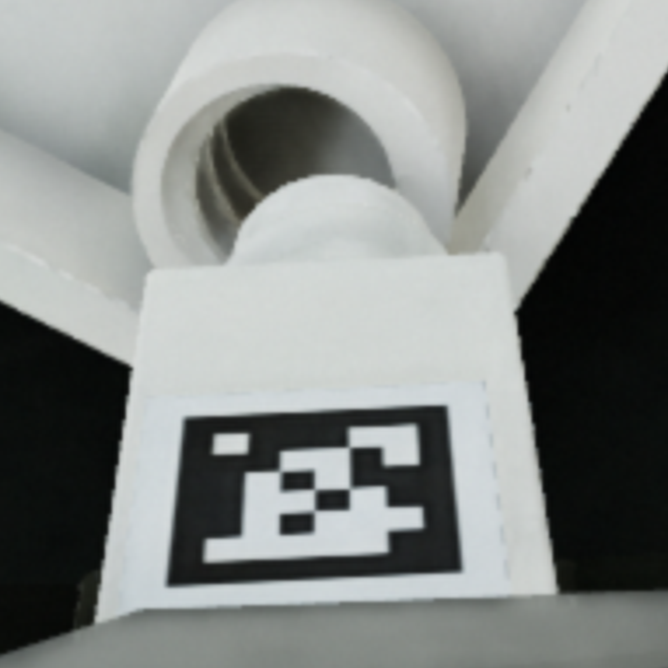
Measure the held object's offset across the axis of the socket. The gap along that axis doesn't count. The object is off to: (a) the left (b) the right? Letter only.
b

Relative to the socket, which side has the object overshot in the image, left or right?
Right

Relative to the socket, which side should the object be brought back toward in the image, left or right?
Left

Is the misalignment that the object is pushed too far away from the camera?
Yes

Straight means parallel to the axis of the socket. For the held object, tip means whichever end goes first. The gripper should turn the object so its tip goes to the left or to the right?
So the tip goes to the right.

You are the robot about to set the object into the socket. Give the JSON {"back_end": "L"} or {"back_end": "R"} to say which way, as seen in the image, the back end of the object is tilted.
{"back_end": "R"}

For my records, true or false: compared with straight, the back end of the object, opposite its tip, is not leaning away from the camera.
False
